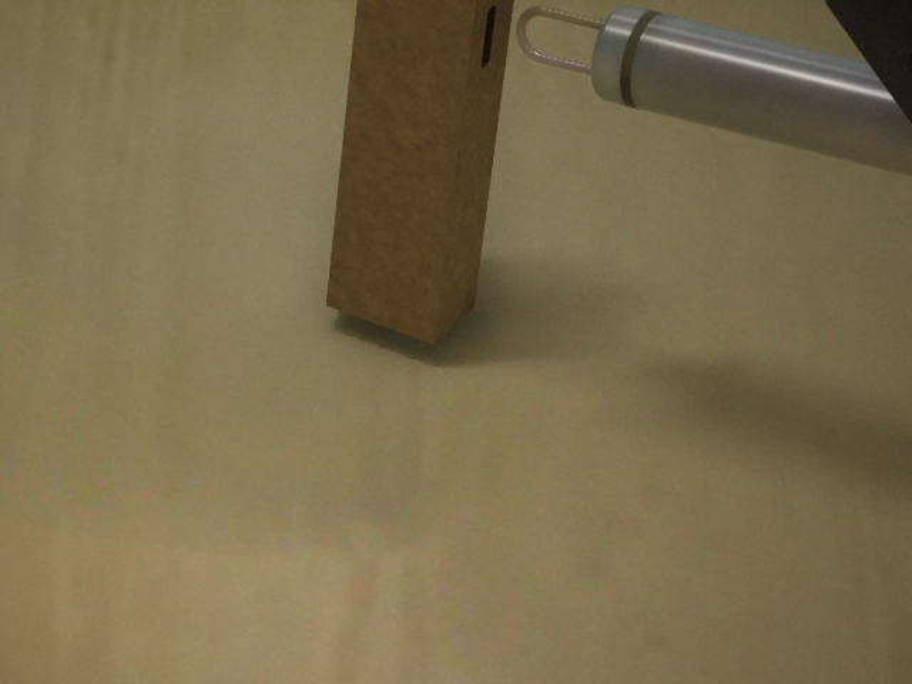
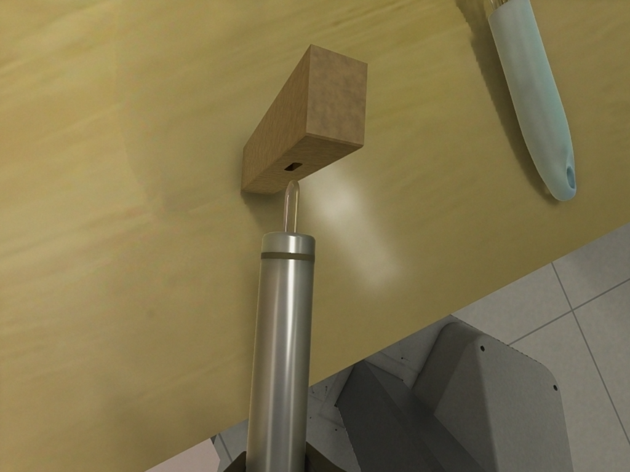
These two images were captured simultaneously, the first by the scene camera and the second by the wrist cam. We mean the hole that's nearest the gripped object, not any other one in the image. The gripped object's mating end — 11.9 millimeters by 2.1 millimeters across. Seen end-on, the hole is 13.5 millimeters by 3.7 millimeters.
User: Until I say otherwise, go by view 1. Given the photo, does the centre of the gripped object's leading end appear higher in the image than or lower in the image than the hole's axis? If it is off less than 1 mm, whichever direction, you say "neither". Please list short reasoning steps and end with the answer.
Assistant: Leading end at (516, 28), hole at (488, 36)
Gap along the axis ≈ 6.2 mm
Pushed straight in, it lands at (488, 19)
Its miss has a component of 16.5 px toward the top of the picture
Scale that way ≈ 5.11 px/mm
Offset = 16.5 / 5.11 = 3.2 mm
=> higher
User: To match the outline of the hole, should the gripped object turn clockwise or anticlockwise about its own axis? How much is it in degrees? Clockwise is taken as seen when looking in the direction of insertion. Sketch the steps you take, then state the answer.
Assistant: Across its leading end, its midline runs from (515, 47) to (517, 9)
Matched to the hole, that would run from (515, 46) to (516, 9)
So it's rolled about 1° clockwise
=> 1° anticlockwise
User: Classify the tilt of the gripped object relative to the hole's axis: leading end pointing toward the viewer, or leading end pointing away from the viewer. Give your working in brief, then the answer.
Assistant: Leading end at (516, 28)
50 mm back along its center line: (748, 85)
If it were straight, that would be at (750, 103)
The difference has a component of 5.7 px toward the viewer
At about 1.52 px/mm, that's 5.7 / 1.52 = 3.8 mm
Its back end leans asin(3.8 / 50) = 4° that way, so its leading end points away from the viewer
=> away
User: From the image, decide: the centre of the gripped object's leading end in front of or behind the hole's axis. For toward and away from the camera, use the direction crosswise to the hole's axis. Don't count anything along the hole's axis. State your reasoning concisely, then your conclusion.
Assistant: View 1: leading end at (516, 28), hole at (488, 36)
View 2: leading end at (292, 180), hole at (293, 167)
Let g be the gap along the axis, d the offset away from view 1's camera, and s the offset downward in view 1
s ≈ -3.2 mm
In view 1 it looks 4.6 mm out along the axis: 0.93 g + 0.36 d = 4.6
In view 2 it looks 0.2 mm across the axis (right is positive): 0.69 d - 0.72 s = 0.2
Solving: g = 6.1 mm, d = -3.0 mm
=> in front
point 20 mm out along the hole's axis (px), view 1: (579, 66)
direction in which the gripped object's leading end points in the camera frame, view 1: [-0.87, -0.25, 0.42]
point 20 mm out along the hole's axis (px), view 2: (290, 218)
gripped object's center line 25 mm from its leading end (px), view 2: (288, 247)
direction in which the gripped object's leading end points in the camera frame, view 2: [0.05, -0.99, 0.14]
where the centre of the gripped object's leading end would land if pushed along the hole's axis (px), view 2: (293, 163)
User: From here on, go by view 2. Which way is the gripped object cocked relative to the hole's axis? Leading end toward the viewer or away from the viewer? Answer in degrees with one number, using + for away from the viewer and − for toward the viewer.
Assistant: 6
